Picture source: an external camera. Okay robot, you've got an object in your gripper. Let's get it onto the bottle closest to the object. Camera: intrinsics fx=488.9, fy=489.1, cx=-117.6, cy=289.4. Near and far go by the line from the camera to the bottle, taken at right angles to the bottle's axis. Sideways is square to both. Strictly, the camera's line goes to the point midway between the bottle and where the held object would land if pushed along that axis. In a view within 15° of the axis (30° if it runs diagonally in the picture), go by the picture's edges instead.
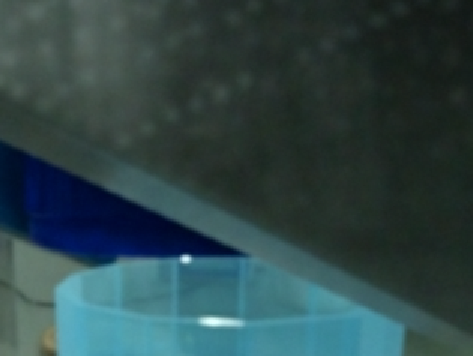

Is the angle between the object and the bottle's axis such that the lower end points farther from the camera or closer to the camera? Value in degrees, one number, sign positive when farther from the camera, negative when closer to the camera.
-1
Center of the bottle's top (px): (203, 283)
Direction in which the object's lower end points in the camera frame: [0.09, 0.98, 0.20]
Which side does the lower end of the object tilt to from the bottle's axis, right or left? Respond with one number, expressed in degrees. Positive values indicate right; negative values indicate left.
-1
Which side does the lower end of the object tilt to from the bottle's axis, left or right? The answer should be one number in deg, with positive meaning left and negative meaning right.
+1
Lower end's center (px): (189, 234)
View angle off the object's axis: 83°
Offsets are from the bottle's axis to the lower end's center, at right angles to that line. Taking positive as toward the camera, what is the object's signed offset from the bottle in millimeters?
-2.8 mm
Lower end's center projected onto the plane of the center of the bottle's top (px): (188, 278)
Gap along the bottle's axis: 6.0 mm
